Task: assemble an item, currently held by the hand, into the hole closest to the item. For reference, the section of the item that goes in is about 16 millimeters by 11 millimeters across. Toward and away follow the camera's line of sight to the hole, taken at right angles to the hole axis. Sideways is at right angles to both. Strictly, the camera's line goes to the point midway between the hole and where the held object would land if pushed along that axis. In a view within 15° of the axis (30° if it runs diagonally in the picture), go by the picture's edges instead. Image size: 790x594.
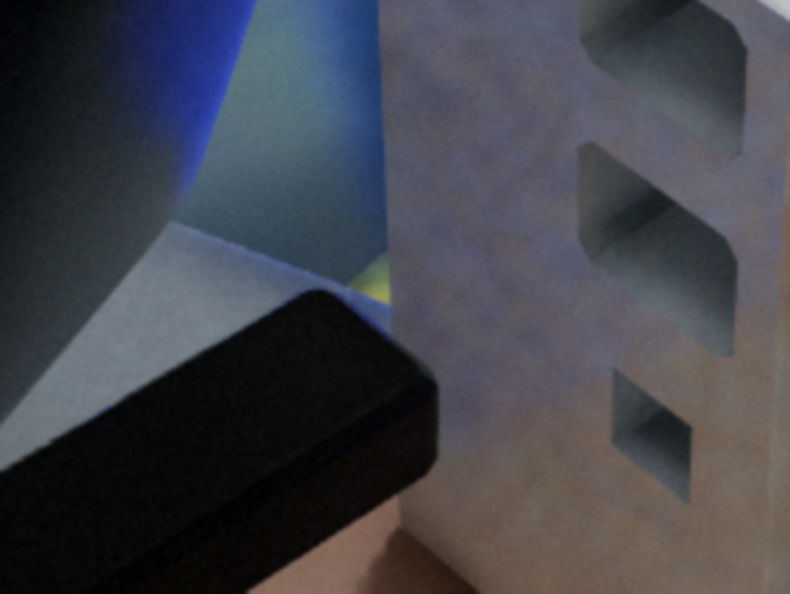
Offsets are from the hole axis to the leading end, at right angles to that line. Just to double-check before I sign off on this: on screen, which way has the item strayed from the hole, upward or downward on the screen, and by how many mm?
Upward, 4.0 mm
